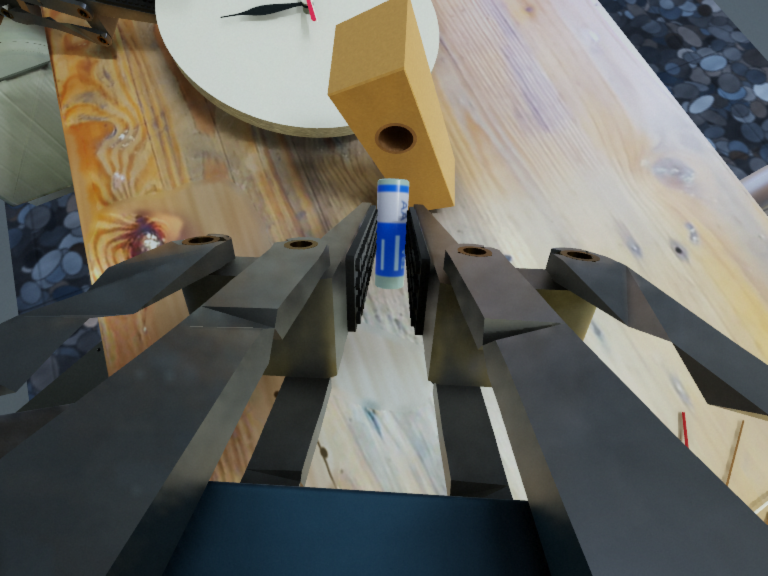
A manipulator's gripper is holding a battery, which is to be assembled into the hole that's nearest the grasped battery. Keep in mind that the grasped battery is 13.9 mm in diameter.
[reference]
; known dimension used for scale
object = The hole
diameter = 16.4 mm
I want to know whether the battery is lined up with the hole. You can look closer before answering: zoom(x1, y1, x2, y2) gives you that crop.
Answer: zoom(270, 60, 530, 320)
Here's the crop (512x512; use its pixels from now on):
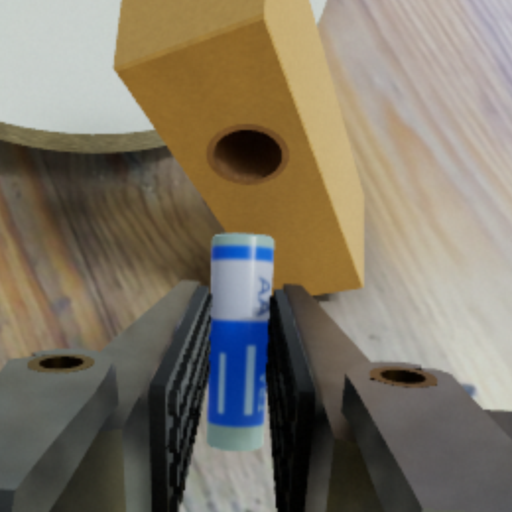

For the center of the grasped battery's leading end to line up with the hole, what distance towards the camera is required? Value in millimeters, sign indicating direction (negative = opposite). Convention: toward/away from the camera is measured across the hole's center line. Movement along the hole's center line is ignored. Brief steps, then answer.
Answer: Leading end at (243, 236), hole at (247, 156)
Gap along the axis ≈ 23.9 mm
Pushed straight in, it lands at (248, 145)
Its miss has a component of 11.1 px towards the camera
Scale that way ≈ 3.13 px/mm
Offset = 11.1 / 3.13 = 3.5 mm
=> -3.5

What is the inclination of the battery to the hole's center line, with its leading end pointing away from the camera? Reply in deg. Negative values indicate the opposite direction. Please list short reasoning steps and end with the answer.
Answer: If it were straight, the battery would be seen about 57° from end-on
It's seen about 84° from end-on
Its rear end leans 84 - 57 = 27° away from the camera, so its leading end points towards the camera
=> -27

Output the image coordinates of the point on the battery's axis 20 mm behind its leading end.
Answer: (239, 328)

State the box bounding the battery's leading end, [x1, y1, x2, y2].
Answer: [212, 232, 274, 240]

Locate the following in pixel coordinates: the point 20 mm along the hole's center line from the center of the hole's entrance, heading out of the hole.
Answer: (243, 231)

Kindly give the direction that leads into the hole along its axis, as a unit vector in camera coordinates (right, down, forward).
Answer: [0.06, -0.97, 0.22]

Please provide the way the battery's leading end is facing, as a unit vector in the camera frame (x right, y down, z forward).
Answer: [0.03, -0.97, -0.25]

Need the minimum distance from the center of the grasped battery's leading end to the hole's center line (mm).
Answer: 3.5
